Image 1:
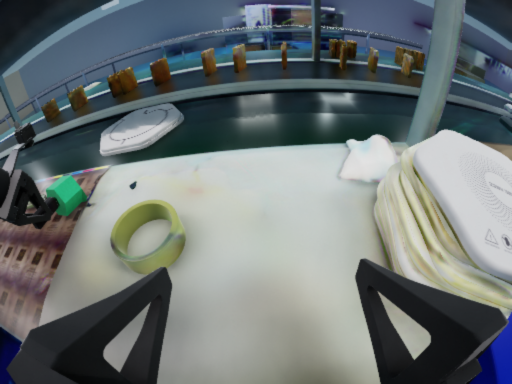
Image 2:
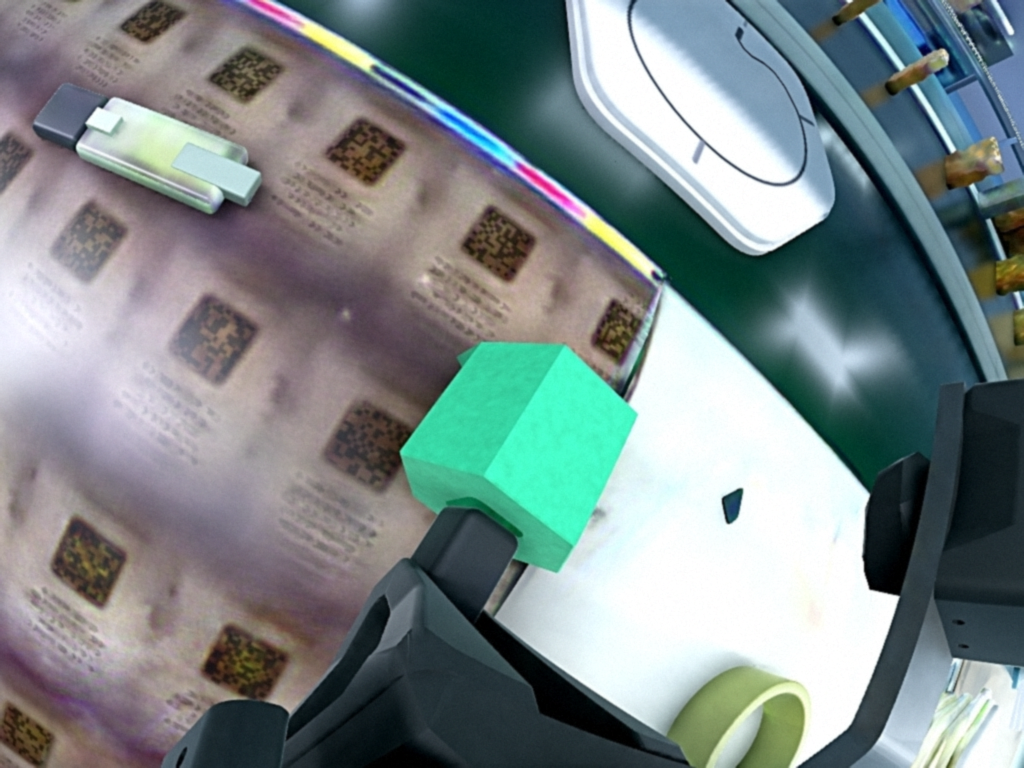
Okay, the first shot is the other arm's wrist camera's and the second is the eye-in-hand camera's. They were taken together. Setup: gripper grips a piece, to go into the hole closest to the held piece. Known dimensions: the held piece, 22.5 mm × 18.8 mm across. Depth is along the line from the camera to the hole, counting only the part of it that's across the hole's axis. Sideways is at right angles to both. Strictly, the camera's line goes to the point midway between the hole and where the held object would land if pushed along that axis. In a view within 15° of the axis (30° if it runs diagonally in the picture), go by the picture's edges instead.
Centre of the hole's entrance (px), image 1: (56, 202)
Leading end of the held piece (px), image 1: (54, 201)
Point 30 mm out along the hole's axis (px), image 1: (44, 213)
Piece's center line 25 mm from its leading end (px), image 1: (45, 211)
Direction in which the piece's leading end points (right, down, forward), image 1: [0.06, -0.61, 0.79]
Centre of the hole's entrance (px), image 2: (482, 519)
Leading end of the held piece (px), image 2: (484, 519)
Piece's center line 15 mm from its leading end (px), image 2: (456, 565)
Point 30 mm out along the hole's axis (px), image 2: (428, 607)
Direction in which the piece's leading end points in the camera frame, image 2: [0.48, -0.75, 0.45]
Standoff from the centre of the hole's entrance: 1.2 mm
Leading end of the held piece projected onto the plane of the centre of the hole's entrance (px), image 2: (486, 515)
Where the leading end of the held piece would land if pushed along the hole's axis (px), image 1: (54, 200)

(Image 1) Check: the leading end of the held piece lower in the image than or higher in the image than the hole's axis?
Higher

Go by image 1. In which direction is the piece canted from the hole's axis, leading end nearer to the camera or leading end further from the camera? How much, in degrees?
0°

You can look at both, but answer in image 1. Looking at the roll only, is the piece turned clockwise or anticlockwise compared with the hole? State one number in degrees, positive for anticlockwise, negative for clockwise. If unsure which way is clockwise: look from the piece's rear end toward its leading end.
-4

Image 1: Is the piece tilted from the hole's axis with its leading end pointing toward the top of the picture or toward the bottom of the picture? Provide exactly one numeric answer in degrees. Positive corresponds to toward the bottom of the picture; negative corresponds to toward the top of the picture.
-5

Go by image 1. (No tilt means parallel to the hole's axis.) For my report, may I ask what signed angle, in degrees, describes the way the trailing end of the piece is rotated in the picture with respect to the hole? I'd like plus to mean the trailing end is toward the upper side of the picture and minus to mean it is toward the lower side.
-5°

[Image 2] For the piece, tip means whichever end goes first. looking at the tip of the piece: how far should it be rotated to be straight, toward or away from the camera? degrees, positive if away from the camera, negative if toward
+5°

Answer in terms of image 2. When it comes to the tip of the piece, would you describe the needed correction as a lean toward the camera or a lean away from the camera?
Away
